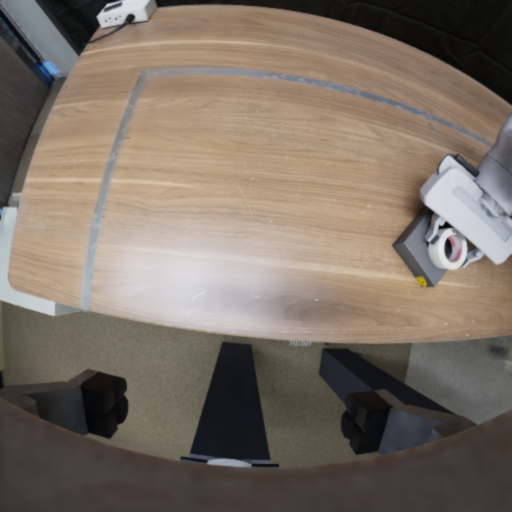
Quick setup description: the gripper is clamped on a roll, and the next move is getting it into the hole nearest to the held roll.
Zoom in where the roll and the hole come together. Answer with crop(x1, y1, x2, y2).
crop(380, 200, 490, 310)
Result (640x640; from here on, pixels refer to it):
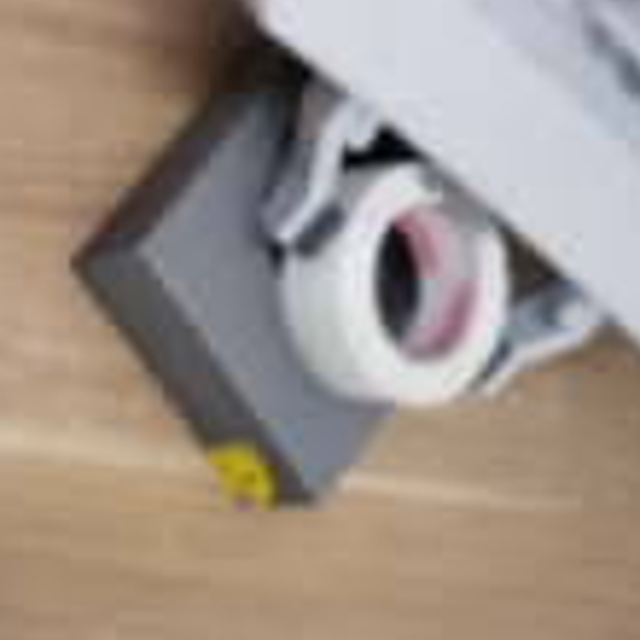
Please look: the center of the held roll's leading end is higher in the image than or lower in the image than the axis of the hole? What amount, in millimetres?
Lower, 19 mm
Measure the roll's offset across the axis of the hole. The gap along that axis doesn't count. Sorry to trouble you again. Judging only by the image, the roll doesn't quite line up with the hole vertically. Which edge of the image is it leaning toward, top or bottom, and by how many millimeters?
Bottom, 19 mm
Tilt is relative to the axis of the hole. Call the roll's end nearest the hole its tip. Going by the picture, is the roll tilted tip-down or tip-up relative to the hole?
tip-up
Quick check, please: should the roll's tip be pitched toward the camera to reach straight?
Yes
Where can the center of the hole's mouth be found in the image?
(347, 221)
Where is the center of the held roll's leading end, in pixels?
(367, 285)
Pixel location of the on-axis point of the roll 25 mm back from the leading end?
(420, 285)
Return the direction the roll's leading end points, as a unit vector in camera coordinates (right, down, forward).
[0.02, -0.02, 1.00]
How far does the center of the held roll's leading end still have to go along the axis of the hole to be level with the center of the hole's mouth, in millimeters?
Unclear at this size: probably 0 to 47 mm. A closer look would settle it.
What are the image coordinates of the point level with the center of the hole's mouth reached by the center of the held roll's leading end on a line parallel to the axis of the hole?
(357, 287)
